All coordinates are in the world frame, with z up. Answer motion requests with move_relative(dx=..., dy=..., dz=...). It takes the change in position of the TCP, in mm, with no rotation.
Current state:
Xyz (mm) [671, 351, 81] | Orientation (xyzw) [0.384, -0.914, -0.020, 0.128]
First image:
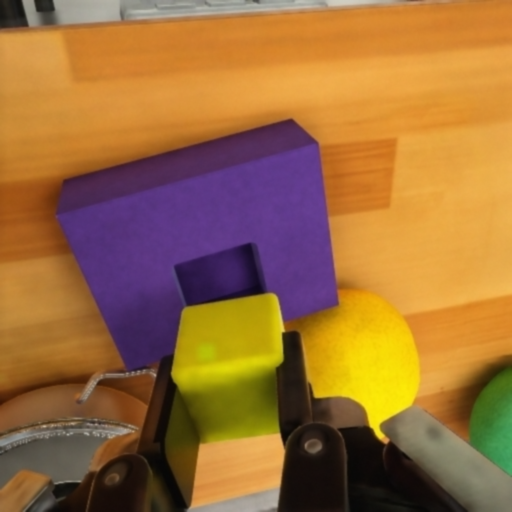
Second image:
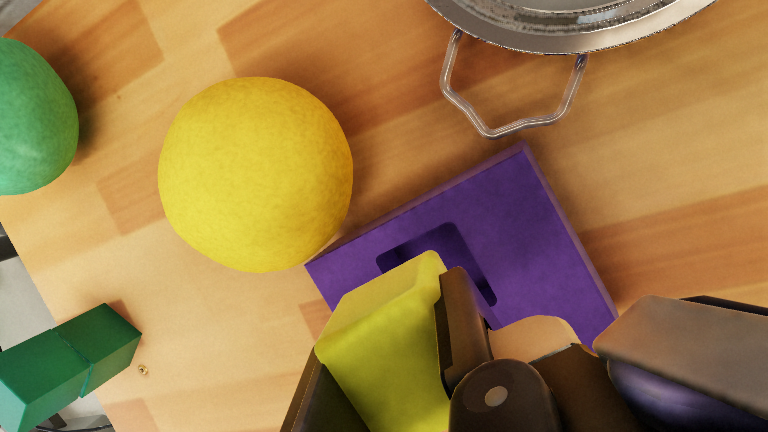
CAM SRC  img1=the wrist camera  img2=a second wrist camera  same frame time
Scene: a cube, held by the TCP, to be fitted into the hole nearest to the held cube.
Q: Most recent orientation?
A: [0.384, -0.914, -0.020, 0.128]

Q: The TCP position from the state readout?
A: [671, 351, 81]

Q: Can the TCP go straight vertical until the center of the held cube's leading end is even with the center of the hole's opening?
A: move_relative(dx=0, dy=0, dz=-25)
